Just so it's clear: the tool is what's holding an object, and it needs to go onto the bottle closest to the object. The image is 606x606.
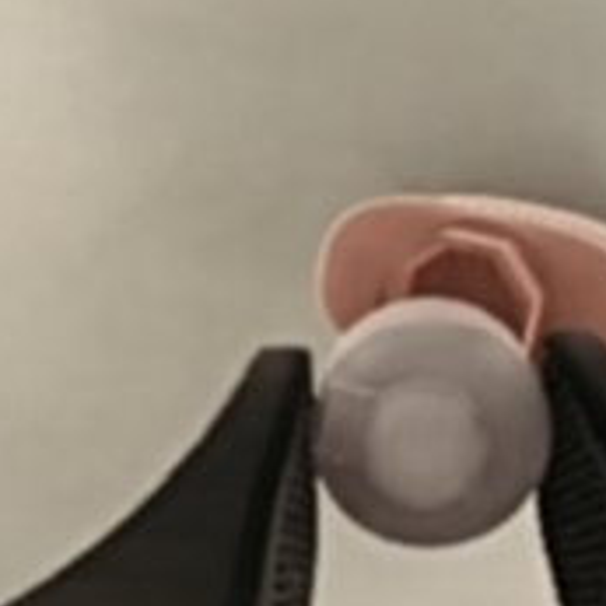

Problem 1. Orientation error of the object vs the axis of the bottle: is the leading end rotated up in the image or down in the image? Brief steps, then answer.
Leading end at (427, 402)
10 mm back along its center line: (430, 428)
If it were straight, that would be at (410, 419)
The difference has a component of 8.2 px down in the image
At about 9.05 px/mm, that's 8.2 / 9.05 = 0.9 mm
Its back end leans asin(0.9 / 10) = 5° that way, so its leading end points up in the image
Final answer: Up

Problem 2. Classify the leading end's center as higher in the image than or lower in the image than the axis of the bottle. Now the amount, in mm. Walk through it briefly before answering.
Leading end at (427, 402), bottle at (450, 315)
Gap along the axis ≈ 4.9 mm
Pushed straight on, it lands at (435, 395)
Its miss has a component of 80.9 px down in the image
Scale that way ≈ 8.21 px/mm
Offset = 80.9 / 8.21 = 9.9 mm
Final answer: Lower, 9.9 mm

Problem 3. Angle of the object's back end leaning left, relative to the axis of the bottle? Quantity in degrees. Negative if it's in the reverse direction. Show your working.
Leading end at (427, 402)
10 mm back along its center line: (430, 428)
If it were straight, that would be at (410, 419)
The difference has a component of 19.8 px right
At about 9.14 px/mm, that's 19.8 / 9.14 = 2.2 mm
Its back end leans asin(2.2 / 10) = 13° that way, so its leading end points left
Final answer: -13

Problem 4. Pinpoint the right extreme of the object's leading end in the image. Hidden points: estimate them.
(536, 400)

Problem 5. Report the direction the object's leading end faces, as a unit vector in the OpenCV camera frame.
[0.05, -0.08, 1.00]
